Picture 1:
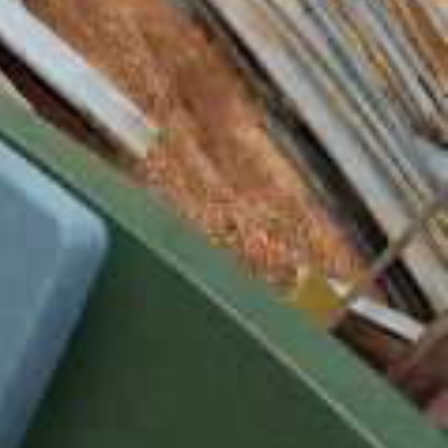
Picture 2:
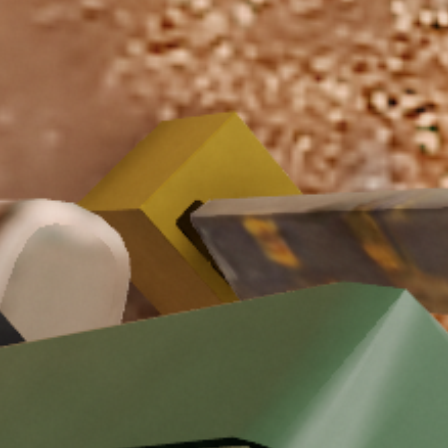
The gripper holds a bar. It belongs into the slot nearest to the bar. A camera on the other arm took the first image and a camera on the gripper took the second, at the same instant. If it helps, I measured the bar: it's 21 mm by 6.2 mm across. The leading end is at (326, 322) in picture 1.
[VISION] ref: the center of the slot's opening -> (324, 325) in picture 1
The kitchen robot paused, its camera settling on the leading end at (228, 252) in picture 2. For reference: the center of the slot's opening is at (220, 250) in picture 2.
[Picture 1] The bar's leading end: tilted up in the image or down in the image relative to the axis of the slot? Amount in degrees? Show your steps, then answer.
Leading end at (326, 322)
50 mm back along its center line: (392, 253)
If it were straight, that would be at (391, 251)
The difference has a component of 2.1 px down in the image
At about 2.05 px/mm, that's 2.1 / 2.05 = 1.0 mm
Its tail end leans asin(1.0 / 50) = 1° that way, so its leading end points up in the image
=> 1 deg up
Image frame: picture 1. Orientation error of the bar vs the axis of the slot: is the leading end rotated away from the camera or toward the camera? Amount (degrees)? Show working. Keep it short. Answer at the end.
If it were straight, the bar would be seen about 69° from end-on
It's seen about 68° from end-on
Its tail end leans 69 - 68 = 1° toward the camera, so its leading end points away from the camera
=> 1 deg away
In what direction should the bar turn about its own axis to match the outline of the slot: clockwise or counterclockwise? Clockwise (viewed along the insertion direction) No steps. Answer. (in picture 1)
counterclockwise
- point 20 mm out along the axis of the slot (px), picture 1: (350, 297)
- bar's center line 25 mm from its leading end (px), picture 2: (298, 252)
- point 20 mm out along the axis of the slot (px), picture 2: (277, 249)
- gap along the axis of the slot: 1.8 mm
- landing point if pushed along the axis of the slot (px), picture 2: (223, 252)
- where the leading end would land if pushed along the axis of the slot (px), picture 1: (324, 324)
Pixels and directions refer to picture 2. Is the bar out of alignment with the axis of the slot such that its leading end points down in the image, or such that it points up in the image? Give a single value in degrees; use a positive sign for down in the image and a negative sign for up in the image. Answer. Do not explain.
0
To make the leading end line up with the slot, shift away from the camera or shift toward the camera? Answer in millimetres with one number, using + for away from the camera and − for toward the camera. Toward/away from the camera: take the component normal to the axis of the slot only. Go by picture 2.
-0.6
